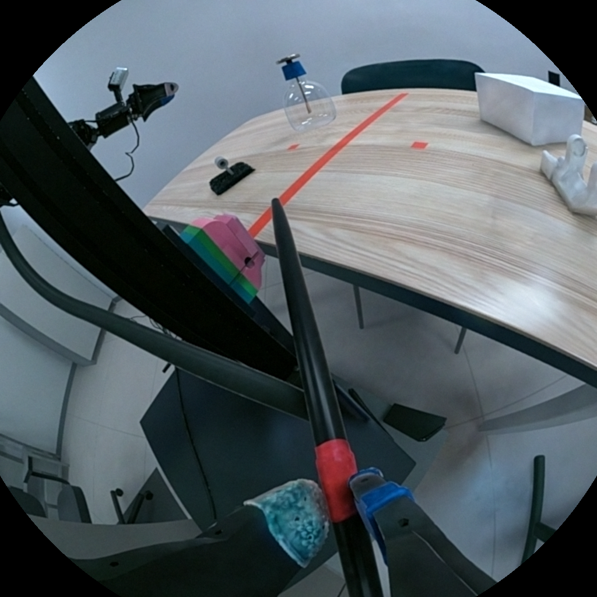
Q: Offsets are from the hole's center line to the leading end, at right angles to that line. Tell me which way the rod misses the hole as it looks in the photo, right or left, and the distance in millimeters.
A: Right, 4.3 millimeters
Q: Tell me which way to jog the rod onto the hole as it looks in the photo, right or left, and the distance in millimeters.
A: Left, 4.3 millimeters
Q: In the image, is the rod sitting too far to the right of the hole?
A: Yes
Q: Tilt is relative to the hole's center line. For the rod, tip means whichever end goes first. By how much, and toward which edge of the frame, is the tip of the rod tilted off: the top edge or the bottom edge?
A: 7° toward the top edge
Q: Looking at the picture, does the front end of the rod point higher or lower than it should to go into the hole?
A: higher
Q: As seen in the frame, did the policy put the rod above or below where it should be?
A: Above
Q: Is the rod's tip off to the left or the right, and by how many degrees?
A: The right, 15°
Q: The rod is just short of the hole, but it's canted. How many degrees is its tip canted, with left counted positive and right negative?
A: -15°
